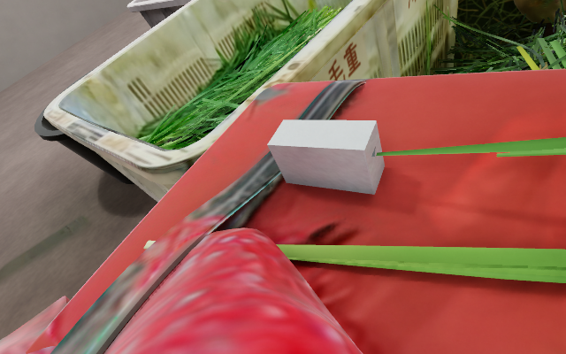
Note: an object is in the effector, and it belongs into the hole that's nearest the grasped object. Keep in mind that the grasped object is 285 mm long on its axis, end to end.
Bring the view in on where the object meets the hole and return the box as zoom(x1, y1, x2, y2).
zoom(340, 110, 450, 220)
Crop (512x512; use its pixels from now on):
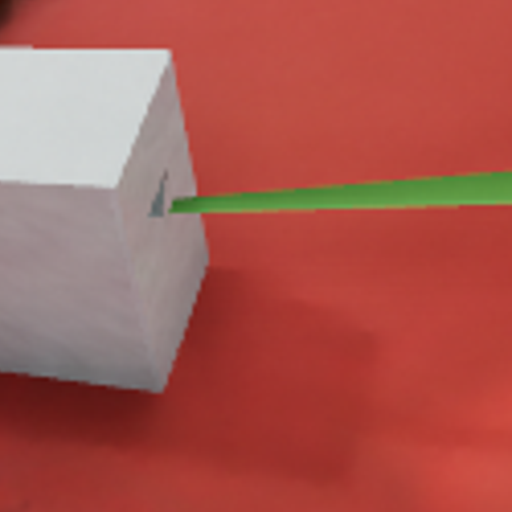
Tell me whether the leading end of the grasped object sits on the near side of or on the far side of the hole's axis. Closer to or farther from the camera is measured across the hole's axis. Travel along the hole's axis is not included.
Near side
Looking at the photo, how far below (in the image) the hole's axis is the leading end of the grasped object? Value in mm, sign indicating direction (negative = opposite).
0.2
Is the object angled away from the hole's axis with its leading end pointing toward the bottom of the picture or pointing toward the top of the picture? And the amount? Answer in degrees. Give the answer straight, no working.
Down, 6°
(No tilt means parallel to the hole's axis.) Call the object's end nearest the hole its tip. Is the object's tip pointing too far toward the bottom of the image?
Yes
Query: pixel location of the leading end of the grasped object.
(171, 207)
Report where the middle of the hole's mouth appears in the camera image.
(159, 204)
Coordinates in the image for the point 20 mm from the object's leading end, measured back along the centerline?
(409, 196)
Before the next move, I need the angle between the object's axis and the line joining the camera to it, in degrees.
68°
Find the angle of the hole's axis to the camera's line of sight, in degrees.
73°
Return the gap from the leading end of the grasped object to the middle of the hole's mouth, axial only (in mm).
2.2 mm
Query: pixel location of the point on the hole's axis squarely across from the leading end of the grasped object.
(183, 206)
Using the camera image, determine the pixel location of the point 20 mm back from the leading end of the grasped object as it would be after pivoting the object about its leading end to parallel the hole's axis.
(413, 222)
